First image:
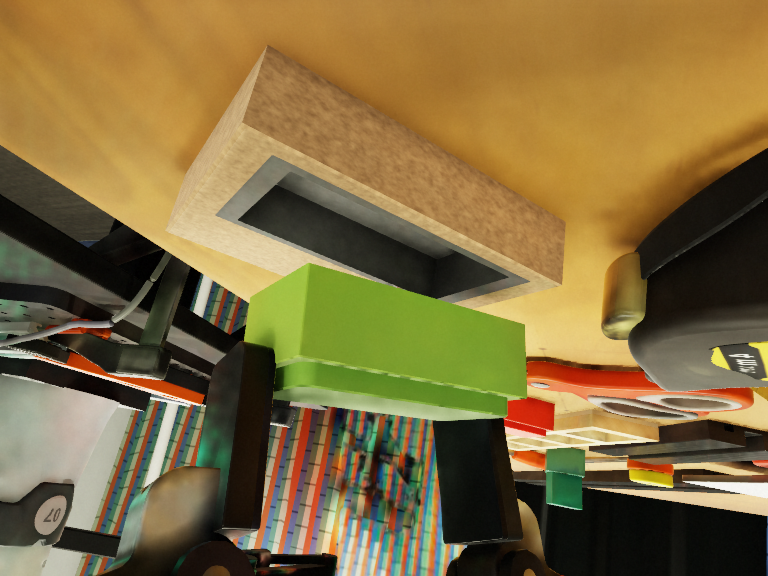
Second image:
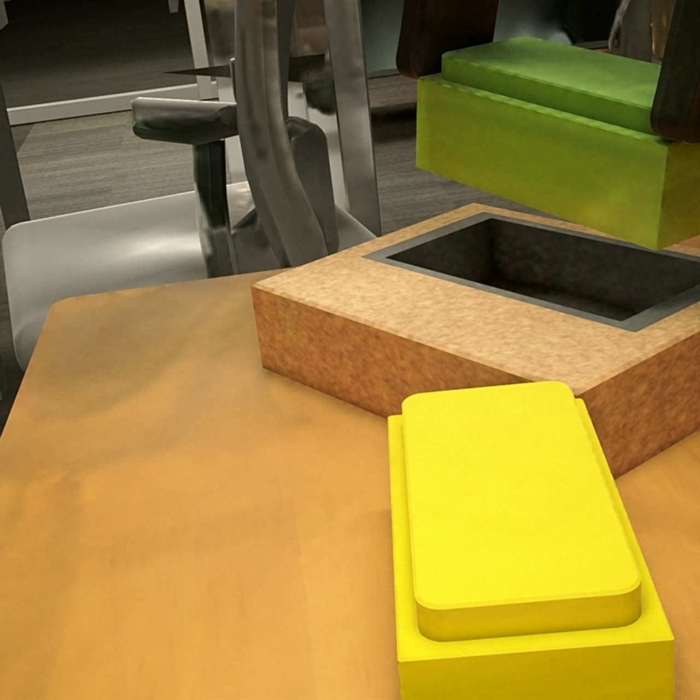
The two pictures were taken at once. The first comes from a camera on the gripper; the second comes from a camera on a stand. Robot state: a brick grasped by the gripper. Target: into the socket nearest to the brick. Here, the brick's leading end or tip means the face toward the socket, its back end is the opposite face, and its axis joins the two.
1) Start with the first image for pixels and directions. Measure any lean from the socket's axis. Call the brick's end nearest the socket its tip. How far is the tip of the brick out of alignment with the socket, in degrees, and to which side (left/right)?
6.4 degrees, left

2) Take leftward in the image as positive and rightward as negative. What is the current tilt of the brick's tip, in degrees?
6.4°

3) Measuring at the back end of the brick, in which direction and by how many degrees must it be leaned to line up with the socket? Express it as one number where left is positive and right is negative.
+6.4°

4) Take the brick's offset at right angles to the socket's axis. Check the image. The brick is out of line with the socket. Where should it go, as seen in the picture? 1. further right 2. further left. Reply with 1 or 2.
2

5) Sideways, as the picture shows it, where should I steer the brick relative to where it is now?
Further left

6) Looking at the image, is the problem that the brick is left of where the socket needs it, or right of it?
It's right of it.
